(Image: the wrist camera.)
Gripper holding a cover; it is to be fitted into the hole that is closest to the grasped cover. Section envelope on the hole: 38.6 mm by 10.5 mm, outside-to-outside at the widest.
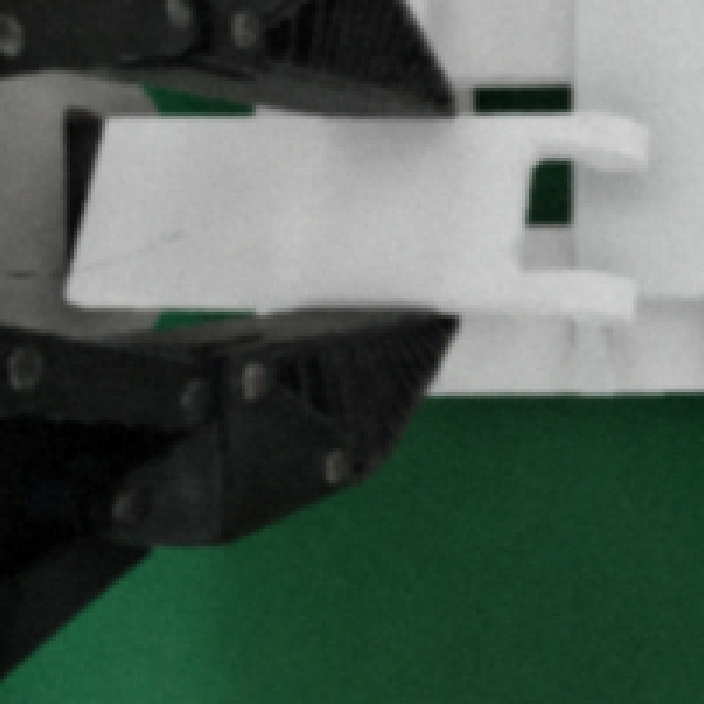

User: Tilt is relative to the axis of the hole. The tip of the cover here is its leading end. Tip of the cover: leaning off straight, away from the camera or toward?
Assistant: Away

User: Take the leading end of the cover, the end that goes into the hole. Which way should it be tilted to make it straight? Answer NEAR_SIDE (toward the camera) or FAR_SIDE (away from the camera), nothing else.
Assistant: NEAR_SIDE

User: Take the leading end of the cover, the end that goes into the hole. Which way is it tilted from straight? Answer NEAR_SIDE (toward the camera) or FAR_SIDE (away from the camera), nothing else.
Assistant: FAR_SIDE

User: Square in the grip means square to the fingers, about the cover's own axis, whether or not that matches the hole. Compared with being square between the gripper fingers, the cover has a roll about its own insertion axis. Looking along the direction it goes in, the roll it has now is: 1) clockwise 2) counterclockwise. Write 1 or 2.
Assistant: 1

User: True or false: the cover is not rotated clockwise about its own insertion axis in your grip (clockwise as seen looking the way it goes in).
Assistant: False

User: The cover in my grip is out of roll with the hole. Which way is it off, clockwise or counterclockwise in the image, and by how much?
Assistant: Clockwise, by 18.0°.

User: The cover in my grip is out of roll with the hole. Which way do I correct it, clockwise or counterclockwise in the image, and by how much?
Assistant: Counterclockwise, by 18.0°.
